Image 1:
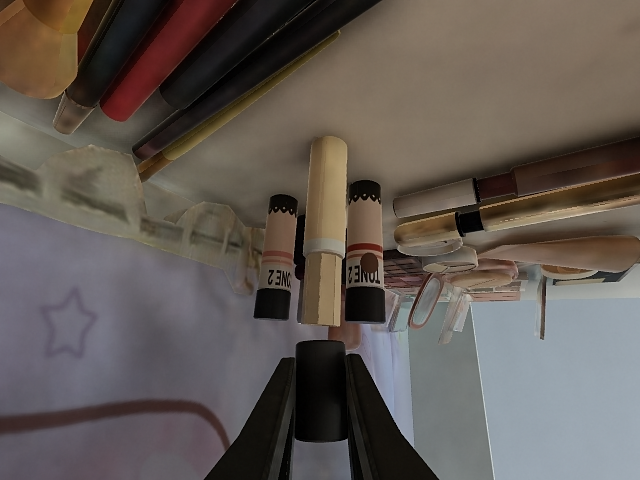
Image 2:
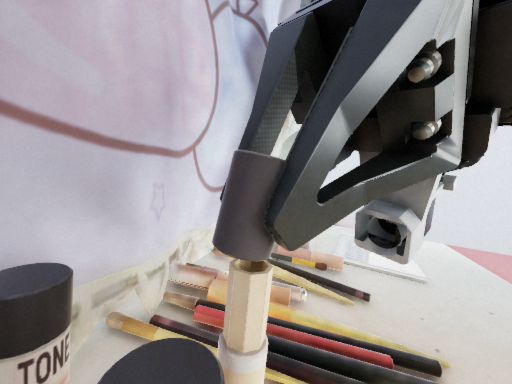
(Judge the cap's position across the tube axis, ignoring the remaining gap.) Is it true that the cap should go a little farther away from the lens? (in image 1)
No
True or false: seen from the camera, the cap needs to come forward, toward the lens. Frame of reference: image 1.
True
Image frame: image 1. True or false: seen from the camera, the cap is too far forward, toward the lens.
False
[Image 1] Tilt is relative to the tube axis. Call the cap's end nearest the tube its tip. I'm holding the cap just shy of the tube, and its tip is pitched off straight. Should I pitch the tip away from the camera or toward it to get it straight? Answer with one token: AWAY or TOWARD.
TOWARD
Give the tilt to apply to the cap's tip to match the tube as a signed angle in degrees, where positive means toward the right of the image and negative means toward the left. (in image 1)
+4°
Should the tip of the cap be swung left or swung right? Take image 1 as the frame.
It should be swung right.
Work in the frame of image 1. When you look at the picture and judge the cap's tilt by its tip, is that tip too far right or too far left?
The tip is too far left.
